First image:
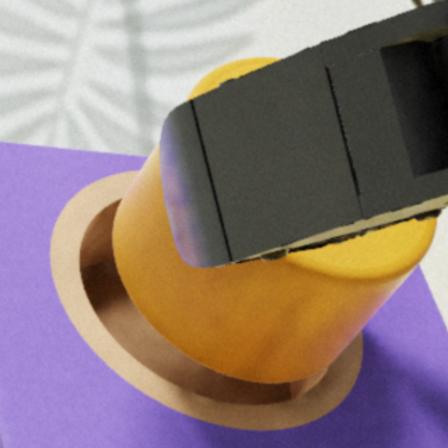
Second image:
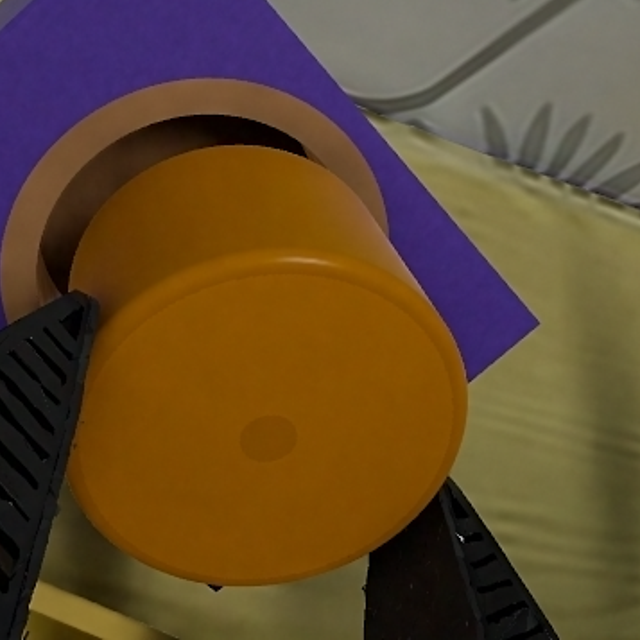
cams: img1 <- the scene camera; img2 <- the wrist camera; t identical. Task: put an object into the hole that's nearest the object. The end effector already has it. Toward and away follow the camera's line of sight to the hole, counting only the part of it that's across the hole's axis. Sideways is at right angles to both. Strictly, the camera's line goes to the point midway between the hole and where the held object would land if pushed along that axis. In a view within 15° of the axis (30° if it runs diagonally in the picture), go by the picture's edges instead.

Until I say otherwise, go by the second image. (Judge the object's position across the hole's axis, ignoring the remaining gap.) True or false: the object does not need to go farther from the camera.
True

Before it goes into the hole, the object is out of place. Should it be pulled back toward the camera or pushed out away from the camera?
Pulled back

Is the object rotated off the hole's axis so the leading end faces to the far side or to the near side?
Near side

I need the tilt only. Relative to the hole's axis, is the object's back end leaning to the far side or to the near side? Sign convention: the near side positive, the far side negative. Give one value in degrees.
-2

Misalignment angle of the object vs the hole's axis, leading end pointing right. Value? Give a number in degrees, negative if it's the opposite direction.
5

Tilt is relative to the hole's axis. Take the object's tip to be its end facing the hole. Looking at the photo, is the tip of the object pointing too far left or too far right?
It's pointing too far right.

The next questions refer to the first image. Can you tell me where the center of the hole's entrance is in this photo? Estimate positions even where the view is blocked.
(210, 293)

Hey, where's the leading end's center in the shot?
(232, 274)

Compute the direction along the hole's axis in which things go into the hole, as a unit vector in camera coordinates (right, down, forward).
[-0.38, 0.64, 0.67]

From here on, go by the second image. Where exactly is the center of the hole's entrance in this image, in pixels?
(200, 270)

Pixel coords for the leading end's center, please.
(227, 287)

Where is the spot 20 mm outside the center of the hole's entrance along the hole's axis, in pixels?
(223, 329)

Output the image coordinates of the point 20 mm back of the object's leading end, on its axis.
(247, 359)

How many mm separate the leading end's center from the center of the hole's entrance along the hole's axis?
4 mm

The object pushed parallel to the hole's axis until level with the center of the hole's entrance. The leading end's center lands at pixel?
(222, 276)

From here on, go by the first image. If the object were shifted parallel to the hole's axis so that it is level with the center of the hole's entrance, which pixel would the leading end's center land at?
(223, 287)

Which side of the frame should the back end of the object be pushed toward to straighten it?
Left
